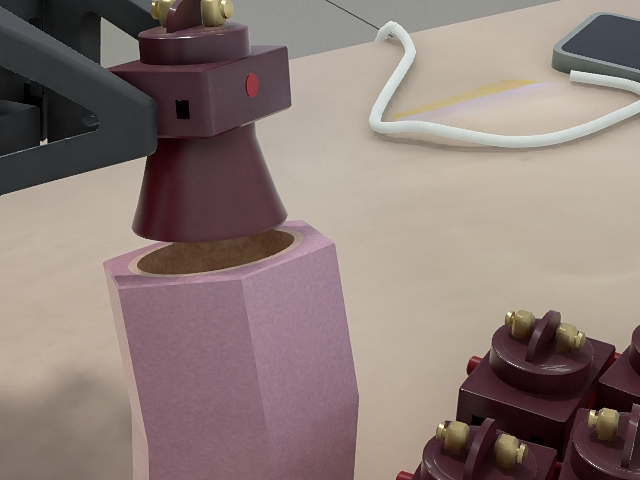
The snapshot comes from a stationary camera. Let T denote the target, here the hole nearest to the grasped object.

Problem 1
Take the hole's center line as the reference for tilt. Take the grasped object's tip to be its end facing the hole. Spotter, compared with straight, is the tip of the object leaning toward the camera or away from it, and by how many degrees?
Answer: Away from the camera, 2°
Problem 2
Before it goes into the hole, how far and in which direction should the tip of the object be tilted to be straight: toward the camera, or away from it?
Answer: 2° toward the camera
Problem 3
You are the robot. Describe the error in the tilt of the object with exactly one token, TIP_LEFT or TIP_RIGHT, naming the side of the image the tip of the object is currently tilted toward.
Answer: TIP_LEFT
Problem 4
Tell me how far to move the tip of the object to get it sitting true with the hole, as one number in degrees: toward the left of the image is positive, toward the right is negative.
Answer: -5°
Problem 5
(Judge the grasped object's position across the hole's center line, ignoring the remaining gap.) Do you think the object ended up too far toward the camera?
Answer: No
